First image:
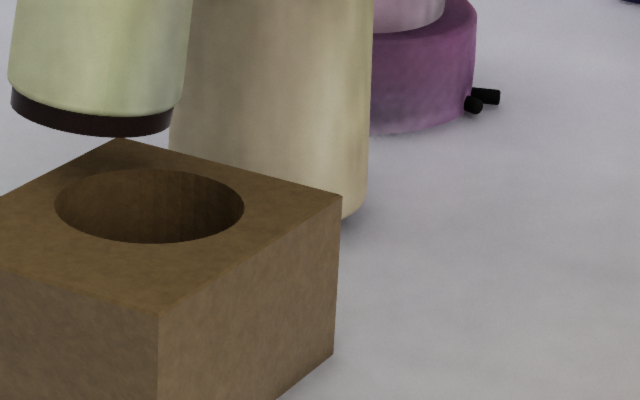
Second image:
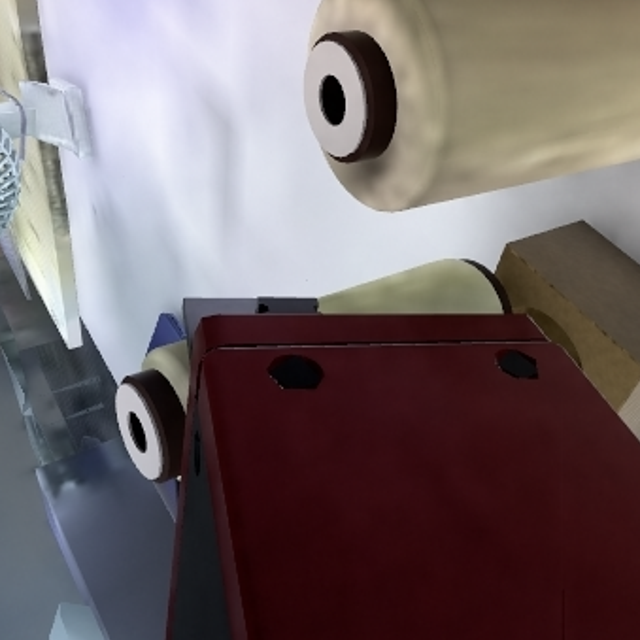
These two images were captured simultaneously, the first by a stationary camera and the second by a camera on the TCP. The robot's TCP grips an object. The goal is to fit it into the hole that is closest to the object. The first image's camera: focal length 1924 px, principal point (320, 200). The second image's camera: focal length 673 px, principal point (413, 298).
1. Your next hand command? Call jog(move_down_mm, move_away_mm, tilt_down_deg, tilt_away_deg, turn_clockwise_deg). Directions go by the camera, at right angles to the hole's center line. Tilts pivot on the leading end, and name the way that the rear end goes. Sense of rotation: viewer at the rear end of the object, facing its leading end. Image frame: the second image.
jog(26.4, -3.5, 0, 7, 0)
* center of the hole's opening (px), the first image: (149, 204)
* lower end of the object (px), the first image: (91, 110)
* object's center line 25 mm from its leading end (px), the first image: (103, 10)
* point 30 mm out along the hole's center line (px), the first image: (151, 83)
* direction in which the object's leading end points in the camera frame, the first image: [-0.16, 0.93, 0.33]
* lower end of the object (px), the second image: (469, 312)
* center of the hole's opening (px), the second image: (534, 365)
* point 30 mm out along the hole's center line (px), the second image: (473, 394)
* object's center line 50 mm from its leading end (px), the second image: (362, 351)
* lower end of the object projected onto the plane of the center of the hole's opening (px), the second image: (499, 301)
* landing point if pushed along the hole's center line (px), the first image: (91, 167)
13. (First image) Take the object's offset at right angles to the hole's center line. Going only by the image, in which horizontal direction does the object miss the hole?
Leftward
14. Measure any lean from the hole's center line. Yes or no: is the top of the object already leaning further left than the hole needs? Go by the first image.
no
